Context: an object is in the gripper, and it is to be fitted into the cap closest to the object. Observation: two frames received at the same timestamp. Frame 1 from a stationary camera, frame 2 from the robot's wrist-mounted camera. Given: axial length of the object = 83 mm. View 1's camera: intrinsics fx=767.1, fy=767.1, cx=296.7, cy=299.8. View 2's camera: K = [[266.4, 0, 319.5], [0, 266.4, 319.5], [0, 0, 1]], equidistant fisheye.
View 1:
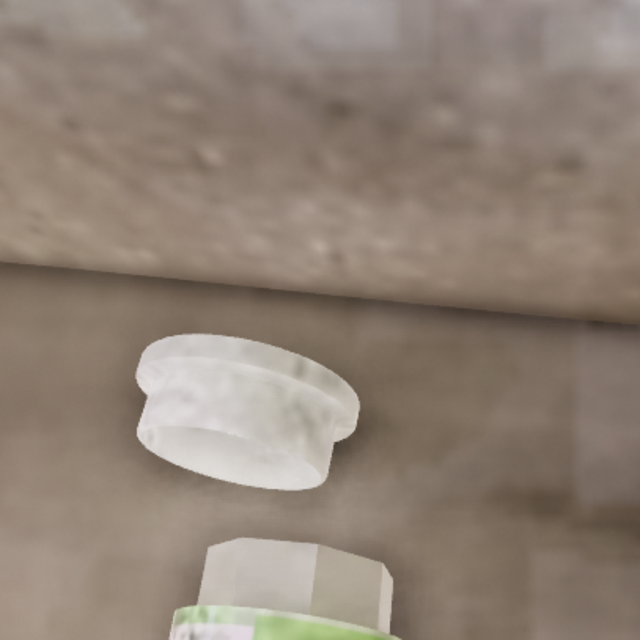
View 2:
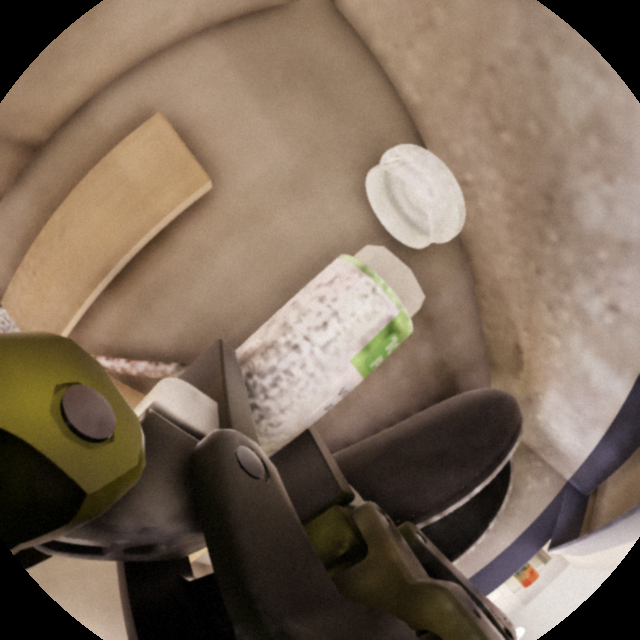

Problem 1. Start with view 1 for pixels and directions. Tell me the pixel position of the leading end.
[301, 563]
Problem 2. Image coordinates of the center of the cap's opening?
[231, 459]
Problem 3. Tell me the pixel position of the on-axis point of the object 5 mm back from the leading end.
[296, 604]
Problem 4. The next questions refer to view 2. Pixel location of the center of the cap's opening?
[396, 209]
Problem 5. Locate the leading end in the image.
[394, 276]
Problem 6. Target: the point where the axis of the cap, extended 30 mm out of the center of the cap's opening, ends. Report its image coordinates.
[315, 263]
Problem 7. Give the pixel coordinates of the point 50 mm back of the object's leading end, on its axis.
[262, 395]
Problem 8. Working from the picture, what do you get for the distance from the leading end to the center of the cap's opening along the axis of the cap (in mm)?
13.4 mm
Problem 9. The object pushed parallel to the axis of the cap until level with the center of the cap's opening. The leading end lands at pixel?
[426, 252]
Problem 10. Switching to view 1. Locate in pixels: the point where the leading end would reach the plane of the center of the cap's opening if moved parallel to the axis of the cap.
[321, 461]
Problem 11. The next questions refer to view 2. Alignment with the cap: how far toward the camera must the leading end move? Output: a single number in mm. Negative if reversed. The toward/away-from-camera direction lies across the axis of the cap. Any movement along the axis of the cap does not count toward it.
0.5
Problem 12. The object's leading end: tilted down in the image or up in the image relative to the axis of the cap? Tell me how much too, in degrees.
Up, 5.2 degrees
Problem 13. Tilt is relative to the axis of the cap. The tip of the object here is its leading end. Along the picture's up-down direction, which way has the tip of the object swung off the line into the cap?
Upward
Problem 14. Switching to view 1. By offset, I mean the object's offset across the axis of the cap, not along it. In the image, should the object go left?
Yes
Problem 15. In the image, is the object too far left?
No
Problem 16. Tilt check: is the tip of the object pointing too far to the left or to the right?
left
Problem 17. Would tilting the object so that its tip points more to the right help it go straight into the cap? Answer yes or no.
yes
